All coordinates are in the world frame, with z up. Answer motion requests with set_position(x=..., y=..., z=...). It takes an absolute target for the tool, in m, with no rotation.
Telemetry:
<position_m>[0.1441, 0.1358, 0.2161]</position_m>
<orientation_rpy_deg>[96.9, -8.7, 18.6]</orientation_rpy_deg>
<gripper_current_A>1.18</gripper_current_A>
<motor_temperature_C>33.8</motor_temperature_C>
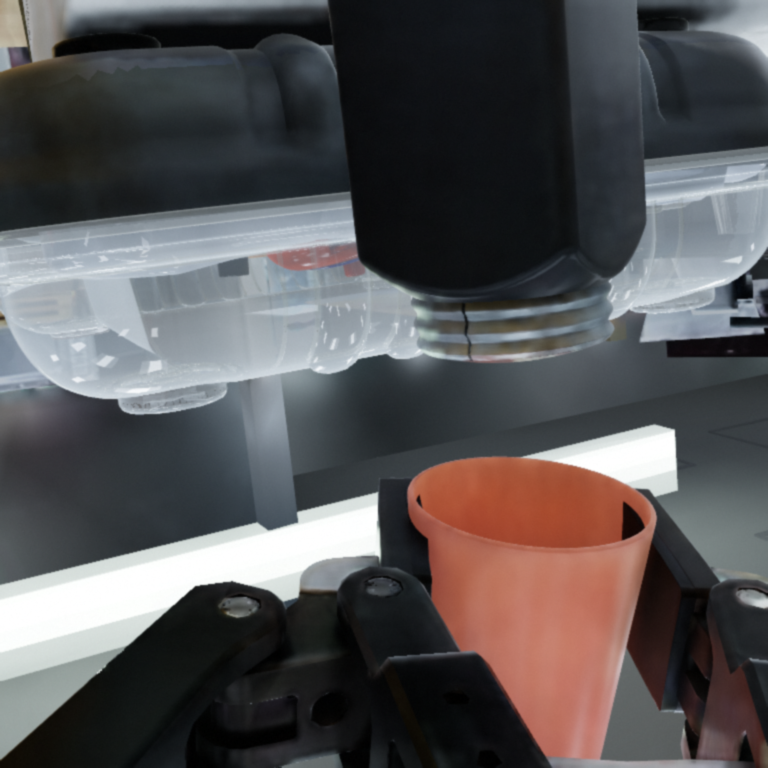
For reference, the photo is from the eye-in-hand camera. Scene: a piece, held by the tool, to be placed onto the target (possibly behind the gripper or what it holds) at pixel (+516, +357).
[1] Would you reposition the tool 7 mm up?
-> set_position(x=0.1441, y=0.1358, z=0.2231)
